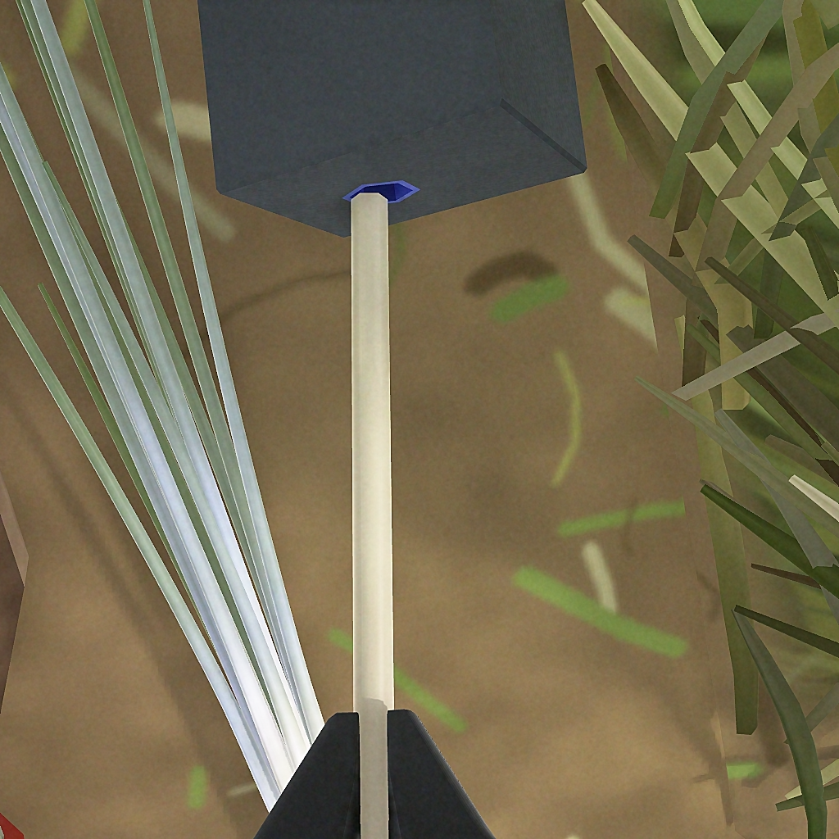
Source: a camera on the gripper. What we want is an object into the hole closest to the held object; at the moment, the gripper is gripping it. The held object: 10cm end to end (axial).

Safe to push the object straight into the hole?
No. Swing the object's tail end 6° right and 6° farther from the camera, pivoting on its leading end. Shift the object 0.0016 m right. Then guide it straight in.
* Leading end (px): (369, 199)
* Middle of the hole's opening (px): (381, 193)
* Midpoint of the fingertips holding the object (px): (373, 752)
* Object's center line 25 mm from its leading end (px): (370, 385)
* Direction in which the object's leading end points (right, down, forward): [-0.02, -0.98, 0.19]
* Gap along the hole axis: 0.0006 m
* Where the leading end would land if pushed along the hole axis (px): (368, 195)
